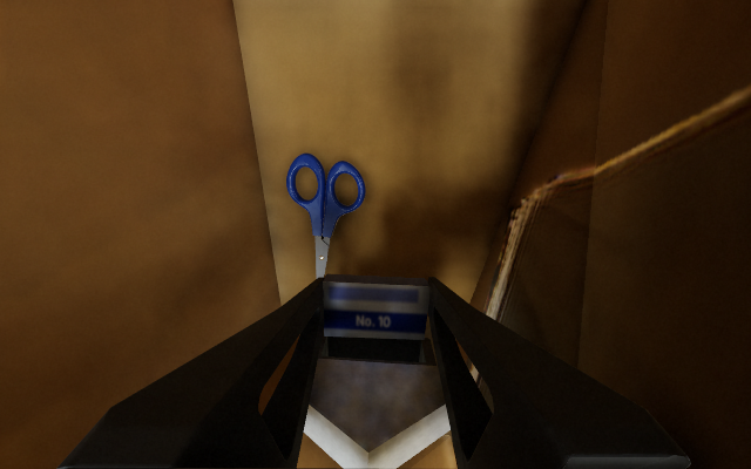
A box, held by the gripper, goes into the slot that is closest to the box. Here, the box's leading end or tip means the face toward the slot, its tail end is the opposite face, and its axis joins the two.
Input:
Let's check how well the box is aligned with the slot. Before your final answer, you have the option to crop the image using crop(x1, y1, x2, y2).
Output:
crop(290, 250, 460, 420)
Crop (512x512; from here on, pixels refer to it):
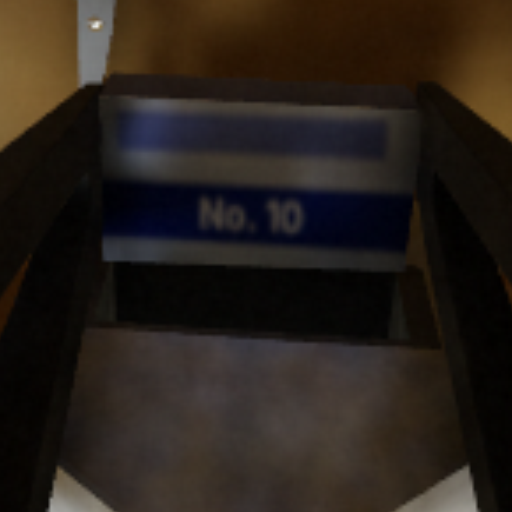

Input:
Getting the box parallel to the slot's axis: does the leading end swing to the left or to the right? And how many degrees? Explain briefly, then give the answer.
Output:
Leading end at (254, 246)
20 mm back along its center line: (259, 133)
If it were straight, that would be at (258, 147)
The difference has a component of 0.1 px to the right
At about 6.12 px/mm, that's 0.1 / 6.12 = 0.0 mm
Its tail end leans asin(0.0 / 20) = 0° that way
So: 0 degrees

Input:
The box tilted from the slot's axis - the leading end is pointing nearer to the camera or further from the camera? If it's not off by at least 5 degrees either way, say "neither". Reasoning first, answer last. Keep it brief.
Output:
If it were straight, the box would be seen about 47° from end-on
It's seen about 60° from end-on
Its tail end leans 60 - 47 = 13° further from the camera, so its leading end points nearer to the camera
So: nearer
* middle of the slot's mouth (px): (252, 294)
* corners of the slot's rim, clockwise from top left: (112, 254), (395, 270), (409, 340), (91, 322)
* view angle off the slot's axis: 43 degrees
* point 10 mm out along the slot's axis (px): (254, 249)
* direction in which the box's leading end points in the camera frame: [-0.05, 0.99, 0.11]
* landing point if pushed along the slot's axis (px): (252, 284)
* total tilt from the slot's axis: 14 degrees
